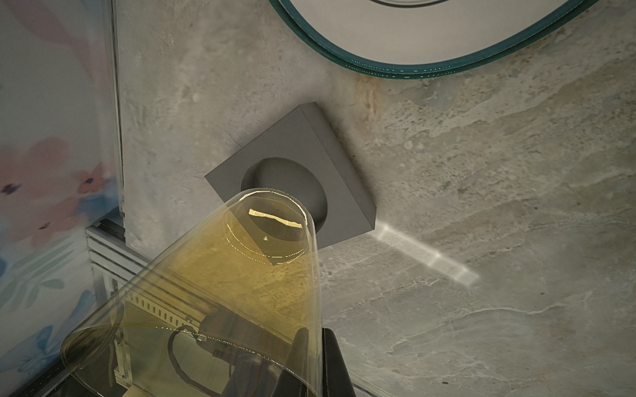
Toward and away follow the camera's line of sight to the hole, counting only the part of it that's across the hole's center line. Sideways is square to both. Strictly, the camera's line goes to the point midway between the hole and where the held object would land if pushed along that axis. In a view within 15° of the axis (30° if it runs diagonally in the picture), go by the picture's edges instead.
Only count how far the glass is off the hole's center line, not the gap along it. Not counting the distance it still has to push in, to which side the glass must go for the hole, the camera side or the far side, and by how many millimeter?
To the camera side, 5.8 mm.
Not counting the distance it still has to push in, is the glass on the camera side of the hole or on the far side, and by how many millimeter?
On the far side, 5.8 mm.
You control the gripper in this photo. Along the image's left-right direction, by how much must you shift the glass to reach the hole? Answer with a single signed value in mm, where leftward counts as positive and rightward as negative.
+4.7 mm
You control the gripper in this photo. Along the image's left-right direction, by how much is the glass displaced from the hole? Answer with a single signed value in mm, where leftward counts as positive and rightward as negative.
-4.7 mm
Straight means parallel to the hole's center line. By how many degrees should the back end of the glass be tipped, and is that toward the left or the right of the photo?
11.4°, toward the left.
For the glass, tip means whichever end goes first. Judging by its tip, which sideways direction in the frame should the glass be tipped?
Right
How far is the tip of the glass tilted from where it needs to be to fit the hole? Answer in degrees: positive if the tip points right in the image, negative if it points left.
-11.4°
